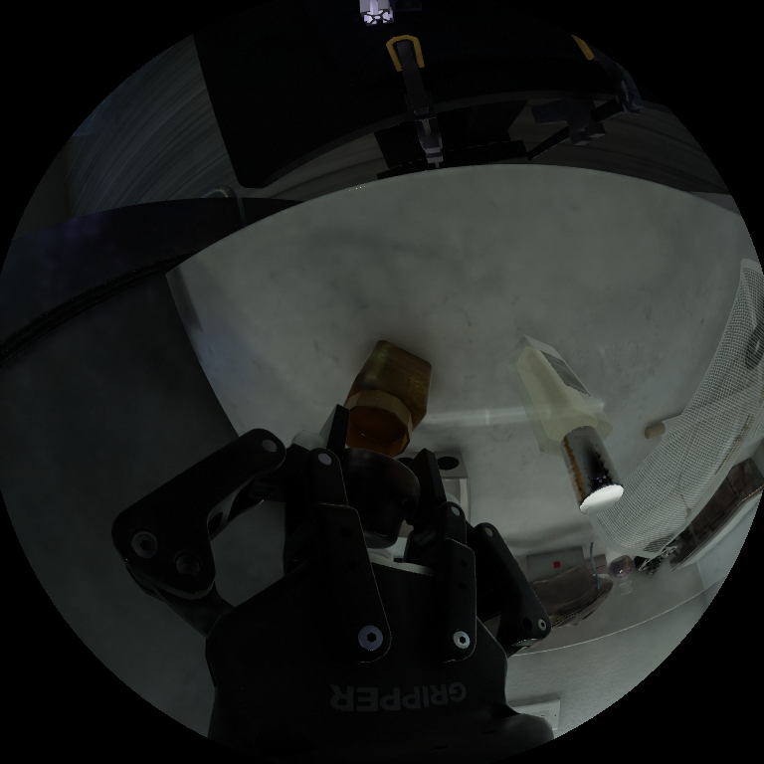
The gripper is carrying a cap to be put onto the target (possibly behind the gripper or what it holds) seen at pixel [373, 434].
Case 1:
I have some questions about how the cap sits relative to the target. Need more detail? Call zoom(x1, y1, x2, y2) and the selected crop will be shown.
zoom(270, 330, 450, 510)
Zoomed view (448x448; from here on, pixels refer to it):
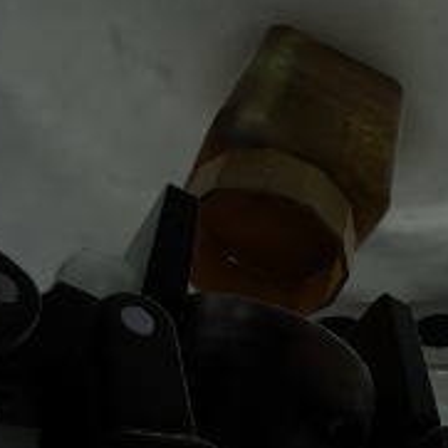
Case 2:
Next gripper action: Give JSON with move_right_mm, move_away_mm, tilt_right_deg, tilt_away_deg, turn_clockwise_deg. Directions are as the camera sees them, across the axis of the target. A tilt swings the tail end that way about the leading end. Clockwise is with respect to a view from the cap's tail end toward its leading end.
{"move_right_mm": -5.1, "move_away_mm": -1.8, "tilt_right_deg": 0, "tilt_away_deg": -7, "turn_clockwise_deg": 0}
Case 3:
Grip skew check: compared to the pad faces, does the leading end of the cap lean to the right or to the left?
right
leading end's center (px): [254, 361]
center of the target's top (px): [257, 259]
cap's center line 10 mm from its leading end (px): [240, 406]
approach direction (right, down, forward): [0.19, -0.53, 0.83]
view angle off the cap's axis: 60°
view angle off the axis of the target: 45°
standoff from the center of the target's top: 24.4 mm
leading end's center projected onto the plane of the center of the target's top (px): [279, 272]
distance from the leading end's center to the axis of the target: 5.4 mm
